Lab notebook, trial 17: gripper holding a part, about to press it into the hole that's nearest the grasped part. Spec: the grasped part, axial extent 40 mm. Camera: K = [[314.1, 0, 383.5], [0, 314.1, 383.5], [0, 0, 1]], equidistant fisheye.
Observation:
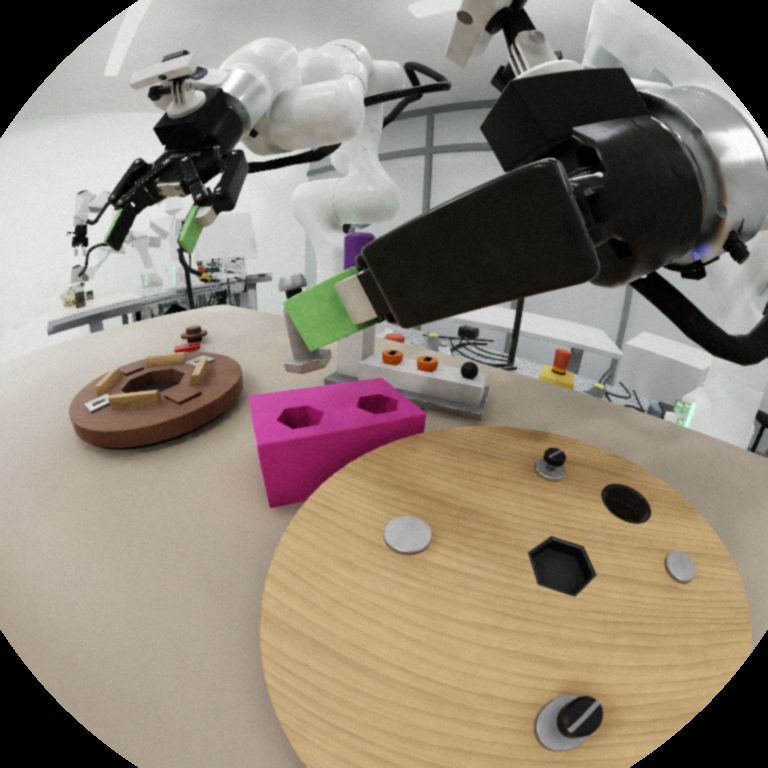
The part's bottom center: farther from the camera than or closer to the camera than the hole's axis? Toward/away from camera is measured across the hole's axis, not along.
Farther

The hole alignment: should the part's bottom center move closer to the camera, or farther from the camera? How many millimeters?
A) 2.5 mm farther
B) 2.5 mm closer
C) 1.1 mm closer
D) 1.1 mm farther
B

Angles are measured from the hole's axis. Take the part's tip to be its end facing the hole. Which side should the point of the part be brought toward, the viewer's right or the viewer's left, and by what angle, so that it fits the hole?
The viewer's left, 11°

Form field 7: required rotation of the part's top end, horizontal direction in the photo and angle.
Right, 11°
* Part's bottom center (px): (309,366)
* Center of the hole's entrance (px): (300,416)
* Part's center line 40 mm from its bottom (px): (290,275)
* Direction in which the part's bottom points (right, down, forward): [0.14, 0.91, 0.39]
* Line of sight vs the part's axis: 73°
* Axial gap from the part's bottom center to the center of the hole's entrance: 23.4 mm
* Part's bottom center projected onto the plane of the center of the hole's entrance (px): (311,413)
